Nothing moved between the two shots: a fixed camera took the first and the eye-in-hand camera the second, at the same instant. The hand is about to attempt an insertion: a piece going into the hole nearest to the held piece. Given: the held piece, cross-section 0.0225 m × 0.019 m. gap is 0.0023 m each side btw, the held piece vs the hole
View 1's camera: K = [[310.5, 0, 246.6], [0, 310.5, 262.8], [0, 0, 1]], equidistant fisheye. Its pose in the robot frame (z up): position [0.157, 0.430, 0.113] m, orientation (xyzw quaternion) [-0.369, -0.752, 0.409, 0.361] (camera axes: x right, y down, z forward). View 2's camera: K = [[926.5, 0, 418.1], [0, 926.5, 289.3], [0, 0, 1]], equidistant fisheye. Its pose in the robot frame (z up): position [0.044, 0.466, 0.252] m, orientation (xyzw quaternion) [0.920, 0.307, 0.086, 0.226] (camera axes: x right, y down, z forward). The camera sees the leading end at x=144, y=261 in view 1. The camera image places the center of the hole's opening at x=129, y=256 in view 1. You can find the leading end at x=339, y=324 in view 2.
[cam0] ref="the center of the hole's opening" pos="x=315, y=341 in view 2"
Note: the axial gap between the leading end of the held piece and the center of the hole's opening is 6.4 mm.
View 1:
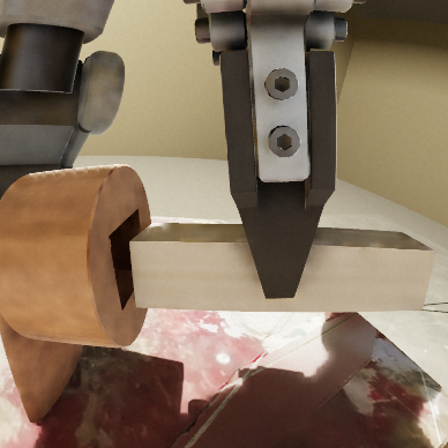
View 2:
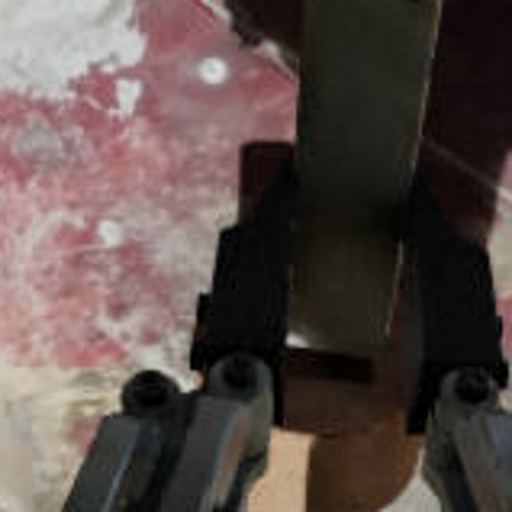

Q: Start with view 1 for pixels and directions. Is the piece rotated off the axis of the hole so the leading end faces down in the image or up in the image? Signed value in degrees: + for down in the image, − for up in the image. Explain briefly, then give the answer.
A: Leading end at x=144, y=261
50 mm back along its center line: x=313, y=266
If it were straight, that would be at x=313, y=263
The difference has a component of 2.9 px down in the image
At about 3.39 px/mm, that's 2.9 / 3.39 = 0.9 mm
Its tail end leans asin(0.9 / 50) = 1° that way, so its leading end points up in the image
Answer: -1

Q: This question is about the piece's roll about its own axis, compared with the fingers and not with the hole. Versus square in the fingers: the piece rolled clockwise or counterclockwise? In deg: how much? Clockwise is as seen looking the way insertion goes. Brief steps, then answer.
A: Across its leading end, its midline runs from x=142, y=230 to x=146, y=291
Square in the fingers, that would run from x=140, y=232 to x=148, y=288
So it's rolled about 9° clockwise
Answer: 9° clockwise

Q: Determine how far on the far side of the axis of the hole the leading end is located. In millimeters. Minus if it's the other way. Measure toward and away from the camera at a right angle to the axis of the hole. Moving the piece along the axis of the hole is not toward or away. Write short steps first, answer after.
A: View 1: leading end at x=144, y=261, hole at x=129, y=256
View 2: leading end at x=339, y=324, hole at x=315, y=341
Let g be the gap along the axis, d the offset away from view 1's camera, and s the offset downward in view 1
s ≈ 1.8 mm
In view 1 it looks 4.4 mm out along the axis: 0.94 g + 0.34 d = 4.4
In view 2 it looks 5.2 mm across the axis (right is positive): -0.89 d + 0.45 s = 5.2
Solving: g = 6.5 mm, d = -4.9 mm
Answer: -4.9

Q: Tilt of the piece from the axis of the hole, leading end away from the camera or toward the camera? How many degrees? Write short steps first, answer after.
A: If it were straight, the piece would be seen about 73° from end-on
It's seen about 73° from end-on
Its tail end leans 73 - 73 = 0°
Answer: 0°

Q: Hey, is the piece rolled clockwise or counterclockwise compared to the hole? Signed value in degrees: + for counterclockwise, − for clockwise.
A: -6
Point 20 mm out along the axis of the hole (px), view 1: x=191, y=256
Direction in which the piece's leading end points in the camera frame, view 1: [-1.00, -0.02, -0.03]
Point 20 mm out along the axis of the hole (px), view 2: x=319, y=275
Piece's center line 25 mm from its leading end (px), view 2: x=349, y=236
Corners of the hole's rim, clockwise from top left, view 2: x=264, y=302, x=375, y=312, x=371, y=383, x=250, y=372
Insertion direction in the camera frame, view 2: [-0.12, 0.75, 0.65]
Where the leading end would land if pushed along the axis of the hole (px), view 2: x=337, y=344
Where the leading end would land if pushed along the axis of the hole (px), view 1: x=124, y=261
